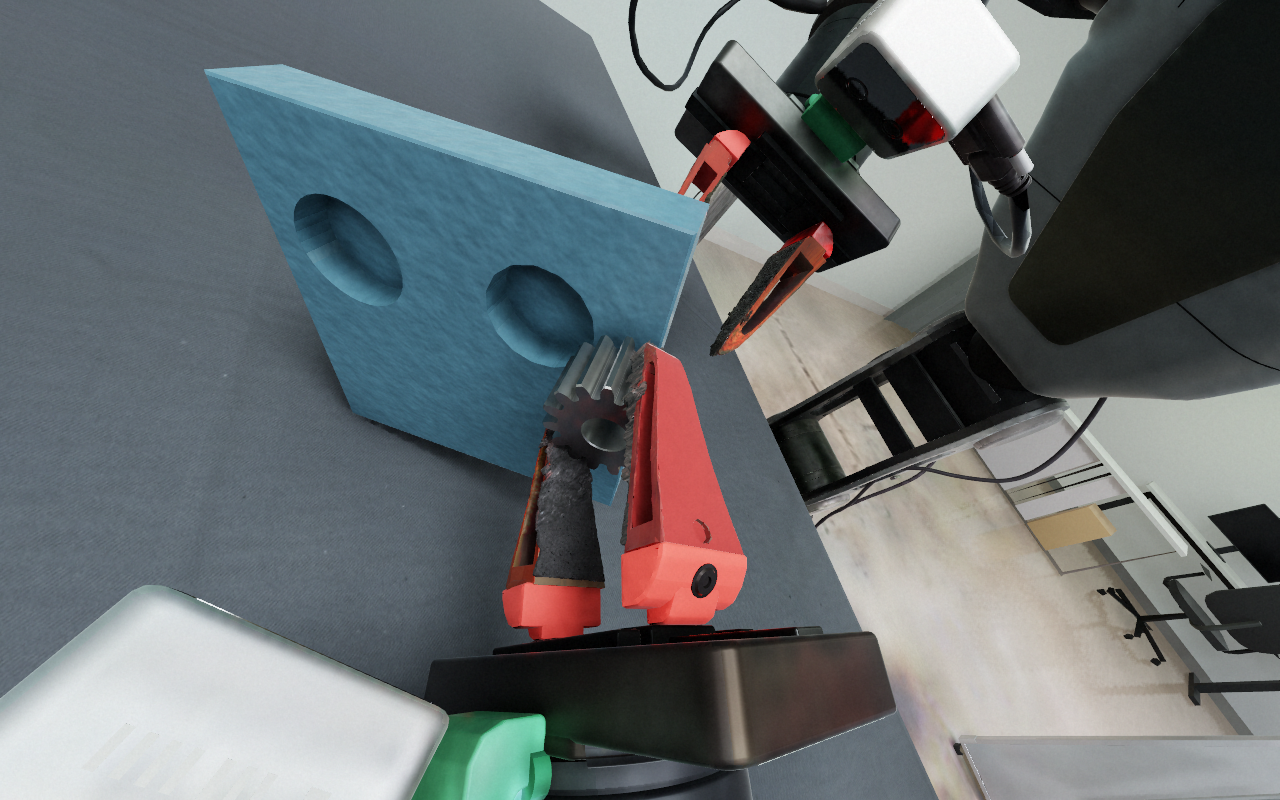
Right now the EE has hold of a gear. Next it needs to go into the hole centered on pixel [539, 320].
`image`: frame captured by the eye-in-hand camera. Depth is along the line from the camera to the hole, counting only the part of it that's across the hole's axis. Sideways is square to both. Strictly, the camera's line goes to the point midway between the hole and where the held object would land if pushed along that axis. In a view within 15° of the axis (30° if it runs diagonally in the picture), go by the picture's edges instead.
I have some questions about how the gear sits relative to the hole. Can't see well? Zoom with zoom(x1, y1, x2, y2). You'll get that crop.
zoom(330, 30, 860, 560)
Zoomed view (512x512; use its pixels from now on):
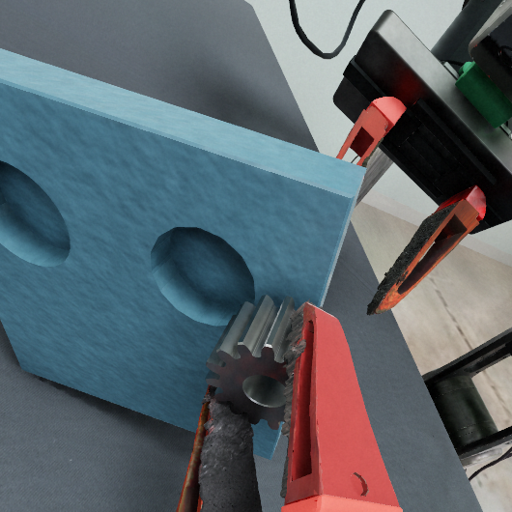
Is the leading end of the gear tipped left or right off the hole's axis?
left
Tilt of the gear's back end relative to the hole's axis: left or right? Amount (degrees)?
right, 2.8°
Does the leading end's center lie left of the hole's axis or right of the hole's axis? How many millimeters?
right, 38 mm
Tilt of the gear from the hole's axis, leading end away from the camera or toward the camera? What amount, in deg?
toward, 0.7°
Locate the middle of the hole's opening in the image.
(202, 280)
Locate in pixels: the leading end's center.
(284, 341)
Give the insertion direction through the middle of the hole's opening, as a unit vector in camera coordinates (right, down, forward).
[0.26, -0.65, 0.71]
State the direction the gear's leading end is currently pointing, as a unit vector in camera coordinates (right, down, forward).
[0.22, -0.68, 0.70]
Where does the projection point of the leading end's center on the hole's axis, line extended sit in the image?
(189, 295)
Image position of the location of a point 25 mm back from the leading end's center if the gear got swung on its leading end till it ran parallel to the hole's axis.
(262, 388)
